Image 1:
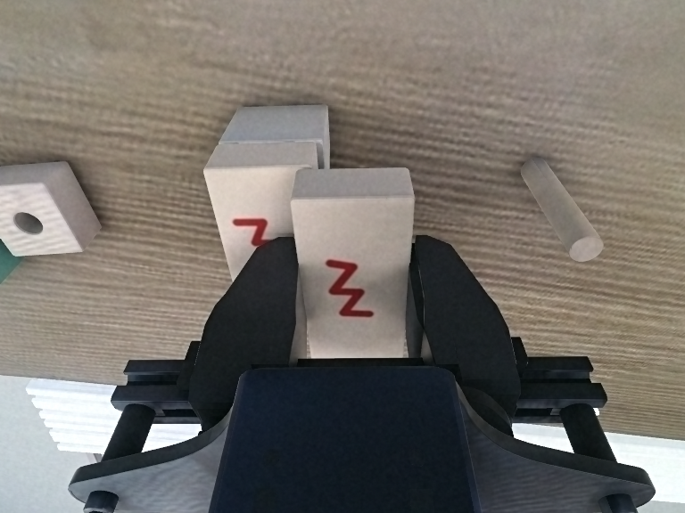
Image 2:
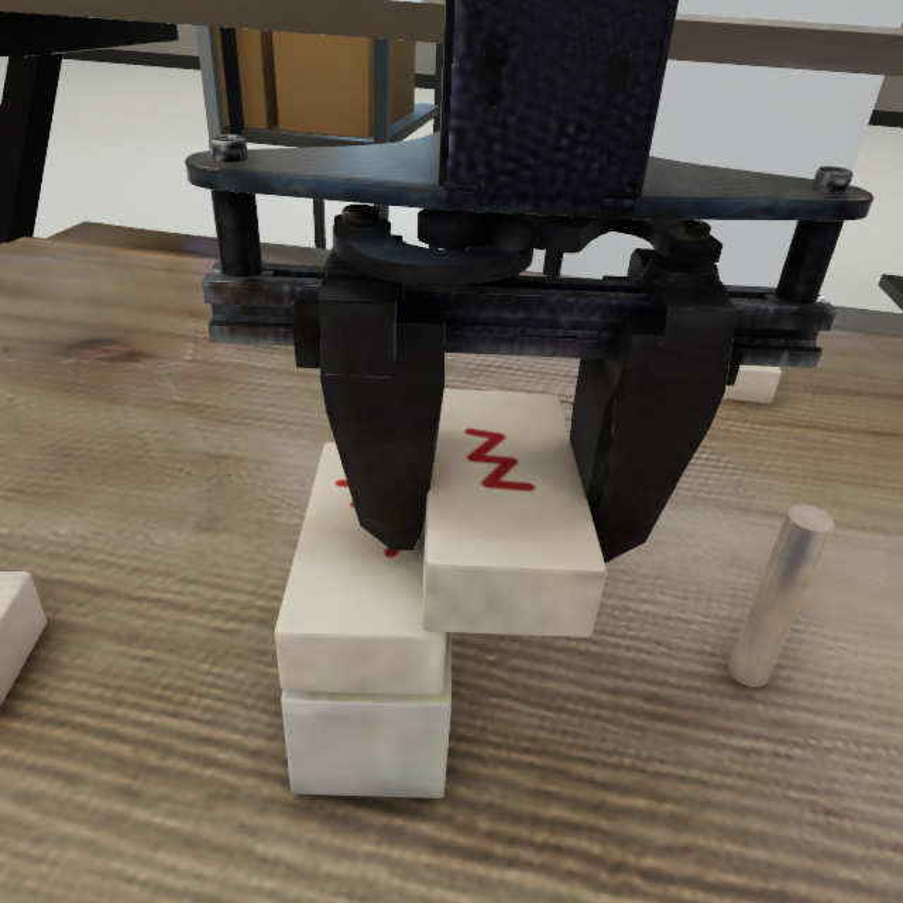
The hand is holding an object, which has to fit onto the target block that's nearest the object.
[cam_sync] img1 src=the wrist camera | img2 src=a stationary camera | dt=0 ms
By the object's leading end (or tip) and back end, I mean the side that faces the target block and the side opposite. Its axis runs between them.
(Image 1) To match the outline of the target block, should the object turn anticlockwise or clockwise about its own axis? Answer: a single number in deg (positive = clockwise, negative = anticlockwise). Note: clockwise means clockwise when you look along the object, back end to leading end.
0
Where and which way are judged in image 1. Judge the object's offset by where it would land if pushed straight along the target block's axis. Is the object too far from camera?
No
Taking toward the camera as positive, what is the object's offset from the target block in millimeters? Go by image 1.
3.8 mm
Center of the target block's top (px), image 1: (273,257)
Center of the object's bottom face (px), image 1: (354,258)
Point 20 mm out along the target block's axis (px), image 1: (262,305)
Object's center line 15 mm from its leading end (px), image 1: (354,293)
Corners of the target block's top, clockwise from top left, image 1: (200,167), (313,164), (328,325), (242,326)
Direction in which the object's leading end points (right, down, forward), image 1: [0.02, -0.62, 0.78]
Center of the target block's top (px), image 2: (375,522)
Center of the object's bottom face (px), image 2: (496,525)
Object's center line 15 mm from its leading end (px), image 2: (503,463)
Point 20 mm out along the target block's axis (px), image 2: (375,437)
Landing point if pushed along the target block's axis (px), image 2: (496,527)
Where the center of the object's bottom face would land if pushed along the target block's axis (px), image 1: (354,256)
